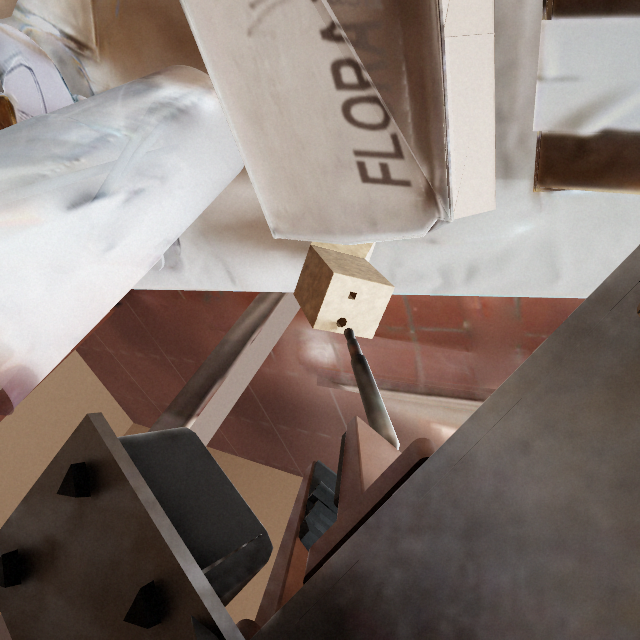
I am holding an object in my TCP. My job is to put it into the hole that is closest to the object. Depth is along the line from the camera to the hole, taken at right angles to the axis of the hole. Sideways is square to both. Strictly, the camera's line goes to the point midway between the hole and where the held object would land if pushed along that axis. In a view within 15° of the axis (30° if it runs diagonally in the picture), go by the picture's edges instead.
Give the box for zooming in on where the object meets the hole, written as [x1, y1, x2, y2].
[310, 290, 410, 390]
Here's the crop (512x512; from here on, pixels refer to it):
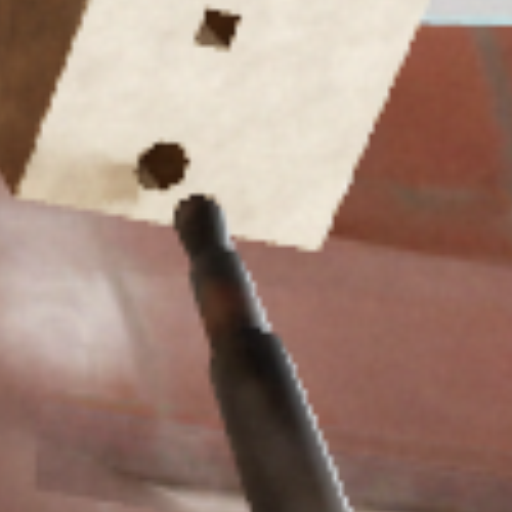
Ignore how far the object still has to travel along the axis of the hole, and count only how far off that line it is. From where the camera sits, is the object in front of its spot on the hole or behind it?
behind
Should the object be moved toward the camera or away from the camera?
toward the camera
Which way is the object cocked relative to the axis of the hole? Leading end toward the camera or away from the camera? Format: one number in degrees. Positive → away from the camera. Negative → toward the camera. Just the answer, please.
17
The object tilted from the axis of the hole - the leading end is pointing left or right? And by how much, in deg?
Right, 6°
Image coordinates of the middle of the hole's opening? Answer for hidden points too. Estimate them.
[162, 166]
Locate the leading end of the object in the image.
[197, 215]
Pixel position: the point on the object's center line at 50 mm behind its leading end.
[253, 376]
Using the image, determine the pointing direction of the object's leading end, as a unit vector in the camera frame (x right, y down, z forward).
[-0.05, -0.31, 0.95]
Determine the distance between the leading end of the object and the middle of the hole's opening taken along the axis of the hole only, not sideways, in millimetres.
10.6 mm
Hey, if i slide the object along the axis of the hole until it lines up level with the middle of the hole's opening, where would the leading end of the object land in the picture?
[169, 175]
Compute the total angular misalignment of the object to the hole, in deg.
18°
